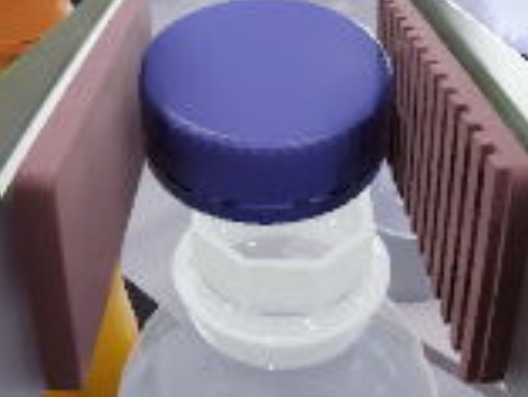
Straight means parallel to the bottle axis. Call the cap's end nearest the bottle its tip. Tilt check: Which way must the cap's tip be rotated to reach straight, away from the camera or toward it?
The tip must be rotated 7° toward the camera.

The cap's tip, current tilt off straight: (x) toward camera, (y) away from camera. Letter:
y

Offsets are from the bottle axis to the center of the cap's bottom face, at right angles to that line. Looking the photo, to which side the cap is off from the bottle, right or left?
Left

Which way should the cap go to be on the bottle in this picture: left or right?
right

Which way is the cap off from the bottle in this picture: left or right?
left
